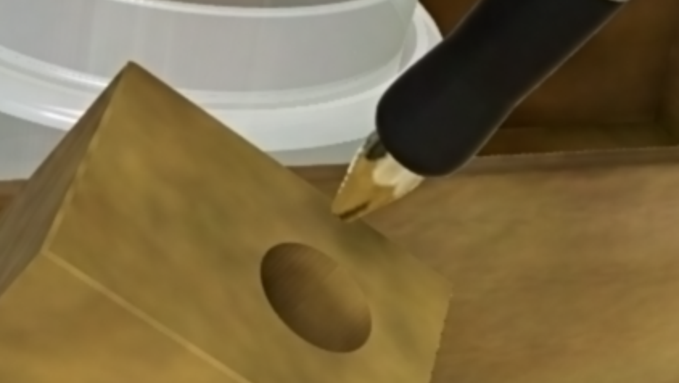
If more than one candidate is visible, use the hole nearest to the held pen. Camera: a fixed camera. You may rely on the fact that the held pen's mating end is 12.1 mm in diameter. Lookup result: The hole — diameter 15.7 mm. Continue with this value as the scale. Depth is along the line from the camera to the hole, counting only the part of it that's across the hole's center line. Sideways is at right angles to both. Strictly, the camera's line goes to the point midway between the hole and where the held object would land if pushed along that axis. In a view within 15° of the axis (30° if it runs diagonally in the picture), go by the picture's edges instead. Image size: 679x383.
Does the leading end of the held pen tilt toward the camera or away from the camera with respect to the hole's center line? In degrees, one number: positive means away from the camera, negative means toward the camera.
-0.3
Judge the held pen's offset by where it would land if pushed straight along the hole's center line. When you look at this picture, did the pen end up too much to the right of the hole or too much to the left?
left
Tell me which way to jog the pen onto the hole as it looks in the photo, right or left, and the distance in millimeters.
Right, 4.9 millimeters
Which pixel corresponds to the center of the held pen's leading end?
(340, 213)
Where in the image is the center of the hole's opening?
(316, 297)
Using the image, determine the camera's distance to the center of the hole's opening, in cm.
28.7 cm
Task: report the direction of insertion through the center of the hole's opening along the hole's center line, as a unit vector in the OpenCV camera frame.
[-0.63, 0.54, 0.55]
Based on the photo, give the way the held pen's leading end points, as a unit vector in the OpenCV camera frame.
[-0.64, 0.54, 0.55]
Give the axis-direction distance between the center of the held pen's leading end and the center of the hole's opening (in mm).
11.0 mm
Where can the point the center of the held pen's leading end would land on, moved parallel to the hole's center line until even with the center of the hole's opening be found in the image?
(287, 267)
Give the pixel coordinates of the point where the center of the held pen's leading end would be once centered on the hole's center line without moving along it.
(370, 243)
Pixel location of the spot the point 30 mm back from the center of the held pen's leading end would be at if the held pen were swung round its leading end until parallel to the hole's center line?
(498, 53)
